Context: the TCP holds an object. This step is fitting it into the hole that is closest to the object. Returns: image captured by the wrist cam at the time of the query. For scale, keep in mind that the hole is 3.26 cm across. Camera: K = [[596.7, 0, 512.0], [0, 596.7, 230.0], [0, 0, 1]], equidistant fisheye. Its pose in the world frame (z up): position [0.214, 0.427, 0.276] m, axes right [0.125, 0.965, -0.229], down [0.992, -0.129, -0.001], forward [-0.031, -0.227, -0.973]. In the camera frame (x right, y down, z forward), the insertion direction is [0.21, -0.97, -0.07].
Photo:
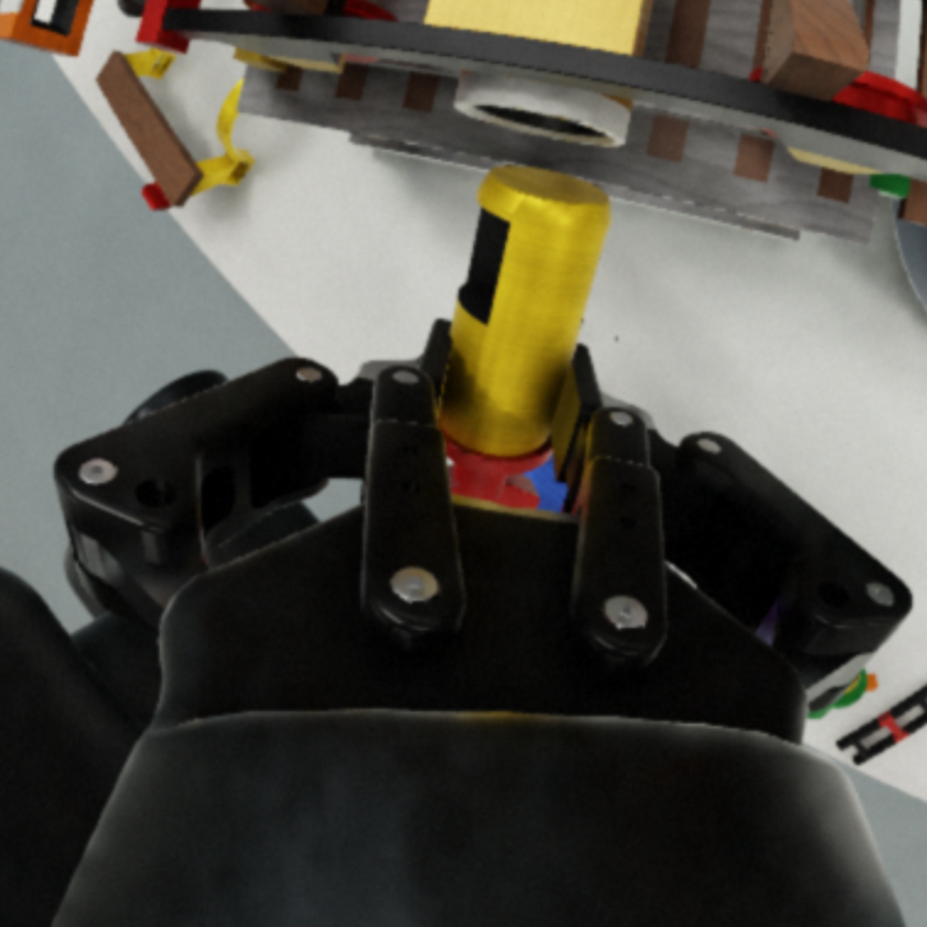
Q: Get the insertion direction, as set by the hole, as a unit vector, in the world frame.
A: [-0.94, 0.35, 0.02]
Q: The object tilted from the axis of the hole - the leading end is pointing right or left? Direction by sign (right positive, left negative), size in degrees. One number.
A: 1
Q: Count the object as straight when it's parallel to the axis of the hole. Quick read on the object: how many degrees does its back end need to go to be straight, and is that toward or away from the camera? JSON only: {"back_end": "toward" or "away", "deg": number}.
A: {"back_end": "toward", "deg": 15}
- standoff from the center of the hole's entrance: 13.3 mm
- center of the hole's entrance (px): (538, 123)
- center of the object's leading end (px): (549, 183)
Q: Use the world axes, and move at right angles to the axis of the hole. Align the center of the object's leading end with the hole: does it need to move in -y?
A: yes
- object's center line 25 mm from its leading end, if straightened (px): (526, 288)
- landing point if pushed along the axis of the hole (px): (562, 127)
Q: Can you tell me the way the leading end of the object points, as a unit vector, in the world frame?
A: [-0.88, 0.39, 0.27]
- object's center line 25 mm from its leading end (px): (526, 281)
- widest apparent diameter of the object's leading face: 129 px
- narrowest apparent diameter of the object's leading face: 30 px
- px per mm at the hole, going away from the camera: 0.5
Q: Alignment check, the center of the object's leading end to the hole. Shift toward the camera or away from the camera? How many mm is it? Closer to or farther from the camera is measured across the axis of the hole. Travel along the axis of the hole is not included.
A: Unclear from this view: probably between 8.0 mm toward and 12.0 mm away. I'd look again from closer, or from another side.
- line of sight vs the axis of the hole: 83°
